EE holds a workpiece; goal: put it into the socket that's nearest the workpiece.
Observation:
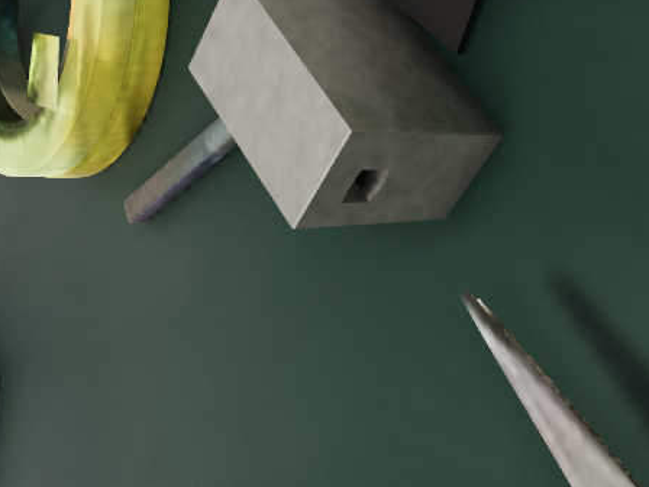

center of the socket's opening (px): [366, 186]
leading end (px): [470, 297]
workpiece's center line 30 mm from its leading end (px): [570, 436]
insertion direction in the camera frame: [-0.55, -0.74, 0.39]
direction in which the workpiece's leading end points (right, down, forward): [-0.55, -0.73, 0.41]

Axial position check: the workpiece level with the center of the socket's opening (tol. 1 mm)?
no
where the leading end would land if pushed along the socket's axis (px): [379, 170]

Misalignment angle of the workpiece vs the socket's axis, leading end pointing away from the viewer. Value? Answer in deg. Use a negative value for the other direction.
0.7

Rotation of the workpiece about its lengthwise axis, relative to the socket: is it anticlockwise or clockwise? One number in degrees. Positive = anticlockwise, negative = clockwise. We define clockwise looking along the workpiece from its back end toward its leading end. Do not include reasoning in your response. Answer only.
-28.4

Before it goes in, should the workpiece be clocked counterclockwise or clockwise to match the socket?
counterclockwise

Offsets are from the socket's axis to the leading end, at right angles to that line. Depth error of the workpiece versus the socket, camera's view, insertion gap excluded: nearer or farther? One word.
nearer
